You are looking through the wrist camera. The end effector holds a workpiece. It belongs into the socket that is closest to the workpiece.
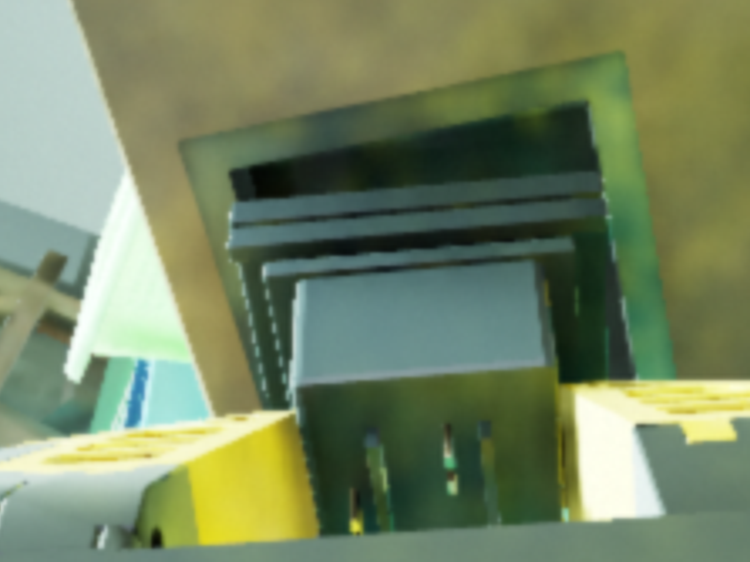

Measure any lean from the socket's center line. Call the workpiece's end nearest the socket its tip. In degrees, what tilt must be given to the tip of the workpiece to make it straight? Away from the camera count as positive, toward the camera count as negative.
+9°
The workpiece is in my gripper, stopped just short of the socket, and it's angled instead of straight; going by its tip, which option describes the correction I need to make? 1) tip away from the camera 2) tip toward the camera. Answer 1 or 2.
1
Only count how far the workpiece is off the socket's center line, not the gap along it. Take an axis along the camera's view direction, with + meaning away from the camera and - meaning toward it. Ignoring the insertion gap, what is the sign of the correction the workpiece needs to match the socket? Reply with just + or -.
+
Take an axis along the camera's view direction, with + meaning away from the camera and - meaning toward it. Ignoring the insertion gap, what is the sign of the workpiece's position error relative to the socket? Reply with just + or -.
-
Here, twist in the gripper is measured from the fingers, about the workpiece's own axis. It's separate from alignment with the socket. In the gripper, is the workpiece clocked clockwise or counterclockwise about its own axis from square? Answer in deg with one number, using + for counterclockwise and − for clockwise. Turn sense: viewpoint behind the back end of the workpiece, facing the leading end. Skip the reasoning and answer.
0
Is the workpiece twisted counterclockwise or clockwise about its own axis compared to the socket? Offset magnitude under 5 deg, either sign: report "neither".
Clockwise
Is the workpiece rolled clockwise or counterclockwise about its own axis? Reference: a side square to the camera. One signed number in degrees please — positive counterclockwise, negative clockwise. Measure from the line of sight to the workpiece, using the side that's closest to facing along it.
3
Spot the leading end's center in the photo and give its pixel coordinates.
(430, 328)
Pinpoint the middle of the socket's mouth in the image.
(443, 294)
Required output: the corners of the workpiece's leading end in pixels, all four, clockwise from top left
(230, 200), (600, 168), (606, 440), (286, 463)
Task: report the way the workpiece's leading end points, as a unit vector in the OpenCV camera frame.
[0.01, -0.64, 0.77]
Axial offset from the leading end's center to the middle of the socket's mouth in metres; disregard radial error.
0.0093 m
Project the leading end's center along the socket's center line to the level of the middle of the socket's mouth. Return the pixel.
(429, 289)
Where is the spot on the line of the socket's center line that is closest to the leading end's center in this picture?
(445, 334)
